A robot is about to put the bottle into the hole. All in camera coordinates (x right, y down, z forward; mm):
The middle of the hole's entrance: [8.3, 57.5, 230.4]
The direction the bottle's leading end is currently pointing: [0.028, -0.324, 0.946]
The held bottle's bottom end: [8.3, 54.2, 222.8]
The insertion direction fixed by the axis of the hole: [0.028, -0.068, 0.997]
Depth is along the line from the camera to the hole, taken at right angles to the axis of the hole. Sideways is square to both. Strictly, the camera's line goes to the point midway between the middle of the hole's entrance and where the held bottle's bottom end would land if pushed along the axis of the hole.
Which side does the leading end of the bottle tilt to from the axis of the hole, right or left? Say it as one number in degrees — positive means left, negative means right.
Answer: -1

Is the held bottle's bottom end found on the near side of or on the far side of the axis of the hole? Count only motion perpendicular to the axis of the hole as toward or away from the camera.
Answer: Near side

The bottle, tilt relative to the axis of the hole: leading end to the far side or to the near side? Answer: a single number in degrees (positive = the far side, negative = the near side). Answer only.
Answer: -15

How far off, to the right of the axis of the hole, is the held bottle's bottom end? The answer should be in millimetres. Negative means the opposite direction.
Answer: +0.3
